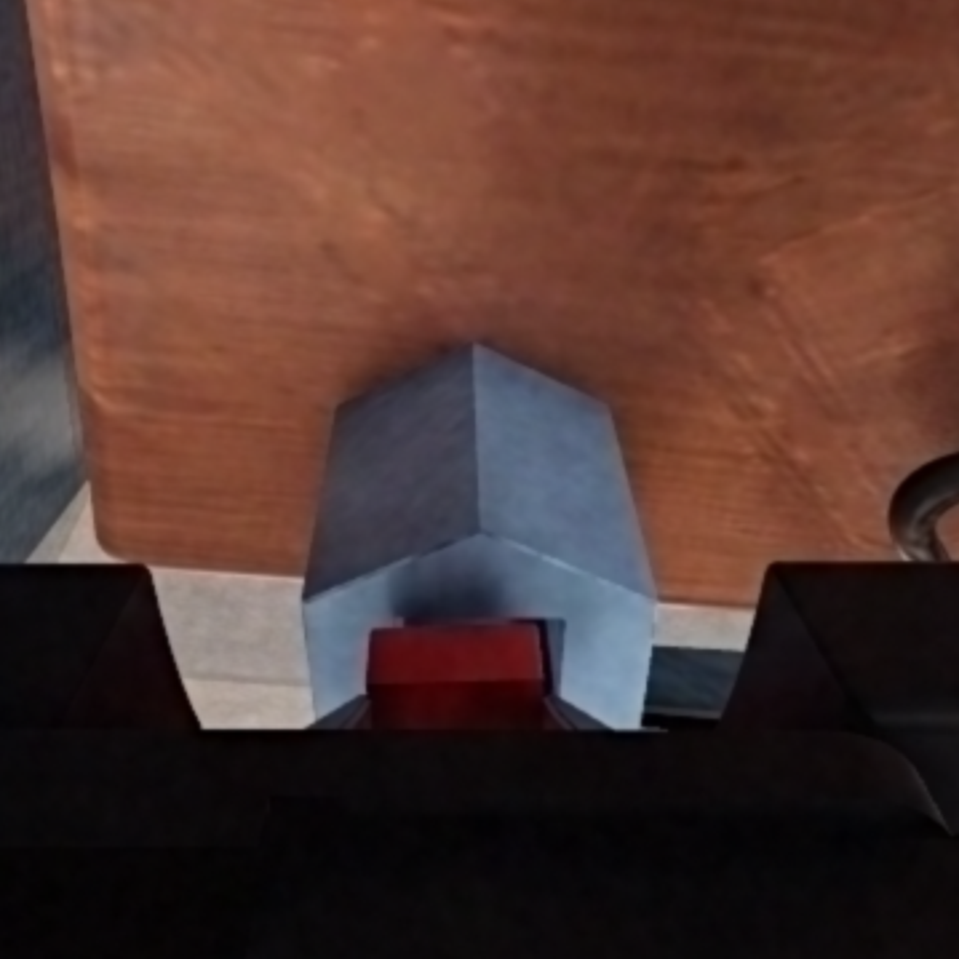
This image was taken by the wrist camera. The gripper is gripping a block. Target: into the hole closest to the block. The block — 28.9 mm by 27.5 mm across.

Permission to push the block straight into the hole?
No. Roll the block 2.9° clockwise, as seen from its back end. Shift the block 3.8 mm right and 8.0 mm to the far side. Then push it straight in.
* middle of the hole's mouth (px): [478, 671]
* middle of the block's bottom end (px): [457, 674]
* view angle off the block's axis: 56.6°
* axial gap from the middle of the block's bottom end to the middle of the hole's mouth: 5.8 mm
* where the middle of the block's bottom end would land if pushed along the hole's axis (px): [457, 643]
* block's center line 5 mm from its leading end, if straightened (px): [457, 703]
